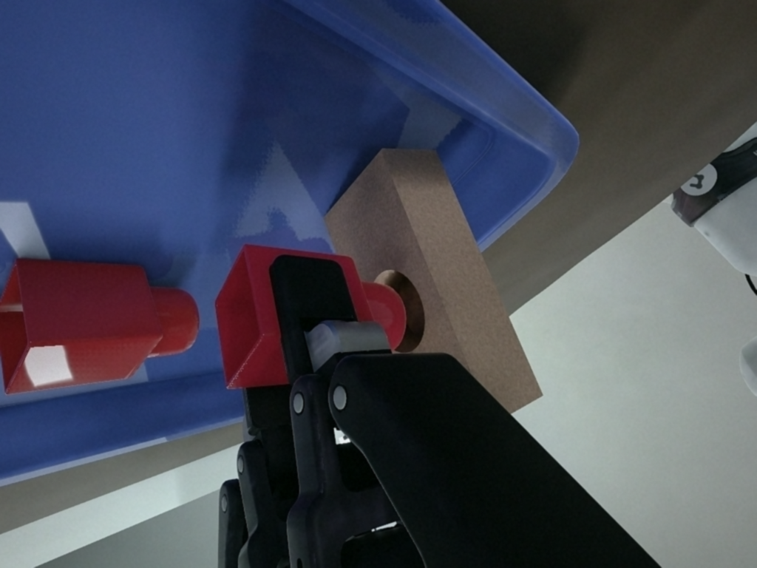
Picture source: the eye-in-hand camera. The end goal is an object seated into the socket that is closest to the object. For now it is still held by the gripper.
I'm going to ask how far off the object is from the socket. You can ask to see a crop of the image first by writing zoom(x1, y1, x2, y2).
zoom(170, 180, 450, 460)
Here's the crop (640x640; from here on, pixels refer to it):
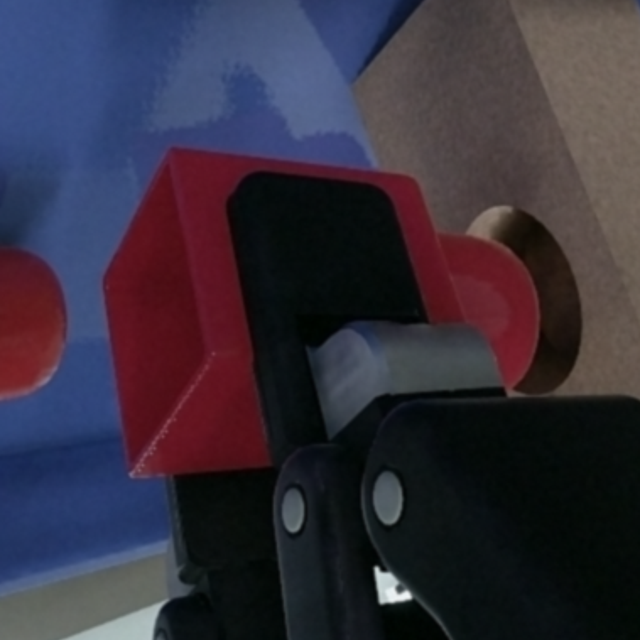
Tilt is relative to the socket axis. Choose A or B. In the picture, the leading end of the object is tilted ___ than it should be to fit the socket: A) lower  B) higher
A
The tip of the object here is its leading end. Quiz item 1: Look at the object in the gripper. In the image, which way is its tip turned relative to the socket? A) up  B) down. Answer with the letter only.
B
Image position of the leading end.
(499, 320)
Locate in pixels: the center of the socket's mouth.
(514, 301)
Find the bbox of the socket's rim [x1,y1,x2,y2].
[457, 206, 581, 395]
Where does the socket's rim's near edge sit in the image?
(576, 284)
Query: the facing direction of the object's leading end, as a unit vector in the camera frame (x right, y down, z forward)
[0.80, 0.06, 0.60]
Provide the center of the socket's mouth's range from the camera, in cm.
16.2 cm
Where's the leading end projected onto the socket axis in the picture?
(495, 306)
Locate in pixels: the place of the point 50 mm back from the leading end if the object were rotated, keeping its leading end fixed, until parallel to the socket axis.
(206, 401)
